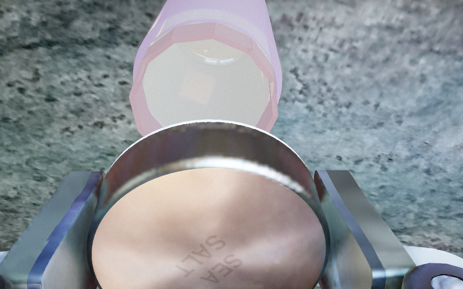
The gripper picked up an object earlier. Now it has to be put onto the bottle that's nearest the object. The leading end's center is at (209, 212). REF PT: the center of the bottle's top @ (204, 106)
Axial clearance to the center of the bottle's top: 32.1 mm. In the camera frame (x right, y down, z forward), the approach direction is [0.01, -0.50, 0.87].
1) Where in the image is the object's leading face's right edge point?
(313, 218)
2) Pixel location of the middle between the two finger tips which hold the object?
(209, 203)
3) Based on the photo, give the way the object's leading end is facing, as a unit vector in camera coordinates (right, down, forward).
[-0.06, -0.53, 0.84]
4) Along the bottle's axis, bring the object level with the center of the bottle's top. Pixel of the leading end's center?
(215, 137)
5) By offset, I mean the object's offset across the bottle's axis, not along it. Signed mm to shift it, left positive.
4 mm
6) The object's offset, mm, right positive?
4 mm
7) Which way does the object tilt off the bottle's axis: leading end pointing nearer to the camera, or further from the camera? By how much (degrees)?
1.9 deg nearer
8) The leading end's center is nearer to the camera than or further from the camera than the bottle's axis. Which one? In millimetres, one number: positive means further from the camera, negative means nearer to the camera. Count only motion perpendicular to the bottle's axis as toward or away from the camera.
9
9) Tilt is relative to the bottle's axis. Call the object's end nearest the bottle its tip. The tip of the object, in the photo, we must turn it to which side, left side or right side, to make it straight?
right
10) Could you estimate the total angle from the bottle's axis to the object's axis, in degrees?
4.7
